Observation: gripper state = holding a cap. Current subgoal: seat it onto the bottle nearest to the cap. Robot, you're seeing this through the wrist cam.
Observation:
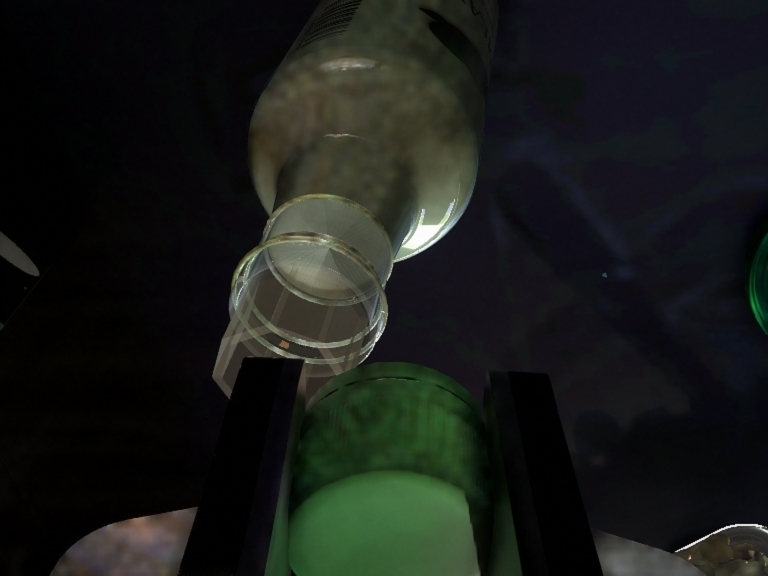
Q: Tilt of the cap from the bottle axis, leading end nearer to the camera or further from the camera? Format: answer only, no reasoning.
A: Further
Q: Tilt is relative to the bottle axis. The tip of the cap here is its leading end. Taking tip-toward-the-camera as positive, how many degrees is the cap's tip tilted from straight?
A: -8.8 degrees
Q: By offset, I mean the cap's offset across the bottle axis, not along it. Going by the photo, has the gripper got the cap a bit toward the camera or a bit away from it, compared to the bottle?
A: A bit toward the camera, 5.3 mm.
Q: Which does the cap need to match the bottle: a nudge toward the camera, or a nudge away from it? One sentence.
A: It needs a nudge away from the camera.
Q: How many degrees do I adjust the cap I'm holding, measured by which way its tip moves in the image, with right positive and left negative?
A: 5.1°
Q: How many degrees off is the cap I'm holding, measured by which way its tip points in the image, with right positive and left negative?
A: -5.1°
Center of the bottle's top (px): [280, 380]
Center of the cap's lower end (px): [393, 439]
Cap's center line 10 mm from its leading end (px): [391, 493]
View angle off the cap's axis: 39.8 degrees
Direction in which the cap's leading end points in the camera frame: [0.03, -0.49, 0.87]
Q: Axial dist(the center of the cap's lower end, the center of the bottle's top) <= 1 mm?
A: No
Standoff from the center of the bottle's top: 10.1 mm
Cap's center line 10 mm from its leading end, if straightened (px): [381, 499]
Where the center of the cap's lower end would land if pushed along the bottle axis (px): [403, 386]
